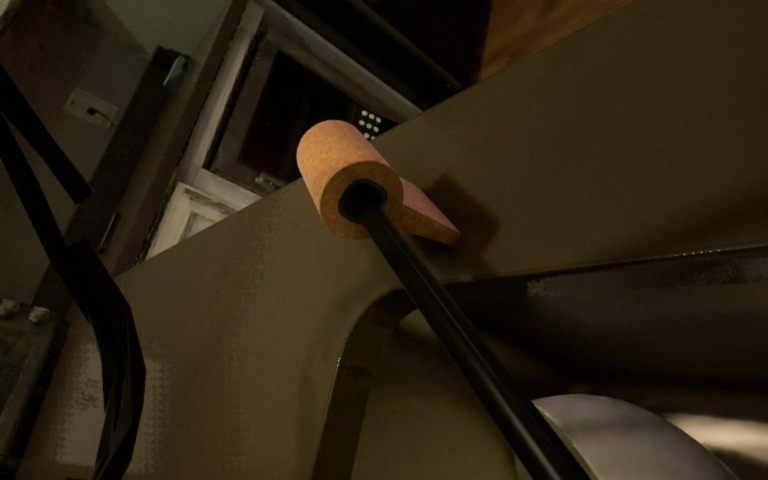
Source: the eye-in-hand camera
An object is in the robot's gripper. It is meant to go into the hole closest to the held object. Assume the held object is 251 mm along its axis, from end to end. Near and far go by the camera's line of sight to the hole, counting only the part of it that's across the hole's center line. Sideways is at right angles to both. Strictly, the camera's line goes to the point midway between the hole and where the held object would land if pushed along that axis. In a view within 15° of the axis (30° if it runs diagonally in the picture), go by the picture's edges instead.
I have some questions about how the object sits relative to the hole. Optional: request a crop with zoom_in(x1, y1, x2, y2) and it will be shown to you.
zoom_in(320, 150, 440, 270)
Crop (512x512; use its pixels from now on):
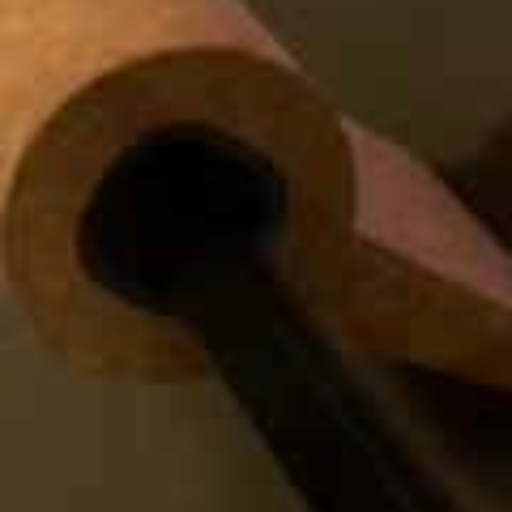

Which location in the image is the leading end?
x=217, y=277

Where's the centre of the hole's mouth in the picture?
x=183, y=222

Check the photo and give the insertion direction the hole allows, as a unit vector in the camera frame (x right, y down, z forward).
[-0.32, -0.50, 0.81]

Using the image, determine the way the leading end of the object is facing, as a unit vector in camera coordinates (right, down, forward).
[-0.36, -0.51, 0.78]

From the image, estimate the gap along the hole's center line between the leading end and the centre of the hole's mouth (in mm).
3.4 mm

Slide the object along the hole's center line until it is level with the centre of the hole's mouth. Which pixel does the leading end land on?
x=204, y=257

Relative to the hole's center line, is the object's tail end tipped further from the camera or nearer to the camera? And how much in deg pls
further, 2°

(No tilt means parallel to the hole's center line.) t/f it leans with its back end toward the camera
false

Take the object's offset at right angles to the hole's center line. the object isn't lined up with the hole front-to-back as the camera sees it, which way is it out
back, away from the camera

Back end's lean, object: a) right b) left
a

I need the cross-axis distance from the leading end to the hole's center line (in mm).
3.6 mm
